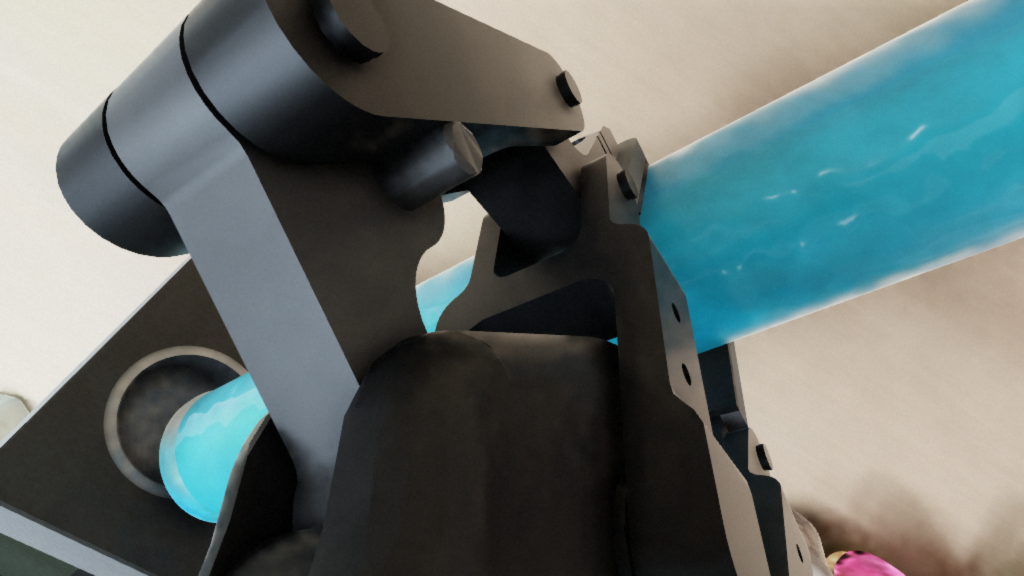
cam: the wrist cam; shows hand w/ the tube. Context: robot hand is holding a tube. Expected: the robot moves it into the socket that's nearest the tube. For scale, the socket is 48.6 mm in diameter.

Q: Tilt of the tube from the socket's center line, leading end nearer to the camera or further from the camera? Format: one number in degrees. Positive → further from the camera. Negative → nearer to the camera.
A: -7
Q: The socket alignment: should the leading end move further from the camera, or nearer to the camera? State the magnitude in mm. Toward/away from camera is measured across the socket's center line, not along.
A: 1.1 mm nearer
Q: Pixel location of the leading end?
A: (223, 455)
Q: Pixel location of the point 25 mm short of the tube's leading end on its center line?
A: (269, 435)
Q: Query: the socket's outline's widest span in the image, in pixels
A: 143
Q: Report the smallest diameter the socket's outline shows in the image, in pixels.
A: 133
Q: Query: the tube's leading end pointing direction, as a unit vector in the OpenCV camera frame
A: [-0.83, 0.40, 0.39]
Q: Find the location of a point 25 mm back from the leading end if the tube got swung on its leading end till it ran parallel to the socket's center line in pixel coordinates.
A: (261, 439)
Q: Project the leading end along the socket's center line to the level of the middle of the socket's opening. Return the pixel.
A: (217, 458)
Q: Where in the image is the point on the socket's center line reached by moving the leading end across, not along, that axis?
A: (200, 415)
